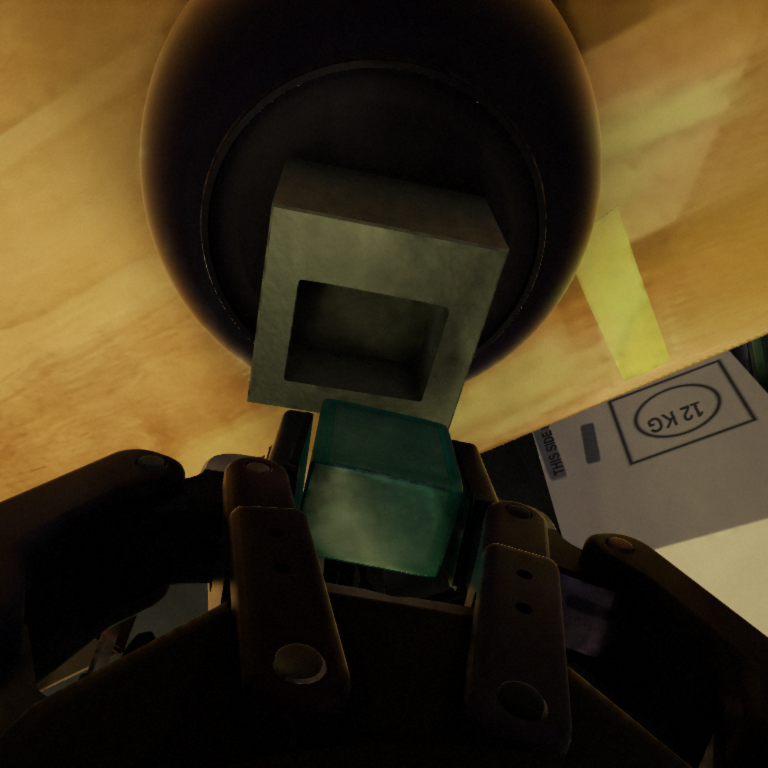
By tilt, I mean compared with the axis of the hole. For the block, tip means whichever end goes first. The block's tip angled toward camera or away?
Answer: away
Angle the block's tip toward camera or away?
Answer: toward
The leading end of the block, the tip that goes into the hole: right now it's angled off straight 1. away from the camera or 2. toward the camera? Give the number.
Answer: 1
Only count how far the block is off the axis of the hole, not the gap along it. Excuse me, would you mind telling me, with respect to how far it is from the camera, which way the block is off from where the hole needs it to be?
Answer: Too far from the camera
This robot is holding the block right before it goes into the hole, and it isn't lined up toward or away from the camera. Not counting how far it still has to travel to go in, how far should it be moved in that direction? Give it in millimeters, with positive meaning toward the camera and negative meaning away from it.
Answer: +23.3 mm
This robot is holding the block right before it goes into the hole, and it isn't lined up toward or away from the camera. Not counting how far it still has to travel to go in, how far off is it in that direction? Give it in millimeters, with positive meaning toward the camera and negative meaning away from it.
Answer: -23.3 mm
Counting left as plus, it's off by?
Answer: -2.4 mm
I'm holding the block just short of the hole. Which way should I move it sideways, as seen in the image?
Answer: Left.
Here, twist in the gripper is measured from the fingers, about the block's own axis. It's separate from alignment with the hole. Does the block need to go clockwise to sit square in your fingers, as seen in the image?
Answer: No
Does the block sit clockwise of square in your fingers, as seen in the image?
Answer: Yes
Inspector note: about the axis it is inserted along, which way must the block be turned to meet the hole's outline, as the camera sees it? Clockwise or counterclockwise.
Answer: counterclockwise
